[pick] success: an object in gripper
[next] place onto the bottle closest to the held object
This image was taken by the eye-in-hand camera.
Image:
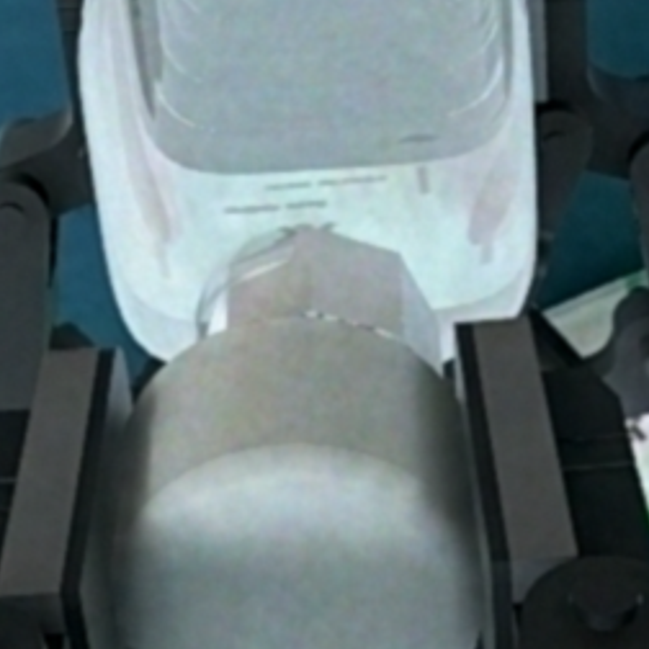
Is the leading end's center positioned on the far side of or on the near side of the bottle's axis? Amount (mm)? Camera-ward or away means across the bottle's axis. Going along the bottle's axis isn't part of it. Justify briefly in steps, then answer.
Leading end at [297, 465], bottle at [321, 417]
Gap along the axis ≈ 28.7 mm
Pushed straight on, it lands at [302, 302]
Its miss has a component of 115.3 px to the near side
Scale that way ≈ 8.03 px/mm
Offset = 115.3 / 8.03 = 14.4 mm
So: Near side, 14.4 mm
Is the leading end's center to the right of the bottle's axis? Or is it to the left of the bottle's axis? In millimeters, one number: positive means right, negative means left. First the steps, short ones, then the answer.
Leading end at [297, 465], bottle at [321, 417]
Gap along the axis ≈ 28.7 mm
Pushed straight on, it lands at [302, 302]
Its miss has a component of 20.7 px left
Scale that way ≈ 9.55 px/mm
Offset = 20.7 / 9.55 = 2.2 mm
So: -2.2
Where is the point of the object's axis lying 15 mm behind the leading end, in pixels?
[297, 568]
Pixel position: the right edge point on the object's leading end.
[475, 467]
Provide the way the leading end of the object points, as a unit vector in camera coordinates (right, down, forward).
[-0.01, -0.52, 0.86]
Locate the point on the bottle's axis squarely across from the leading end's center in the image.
[318, 589]
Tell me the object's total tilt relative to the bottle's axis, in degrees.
1°
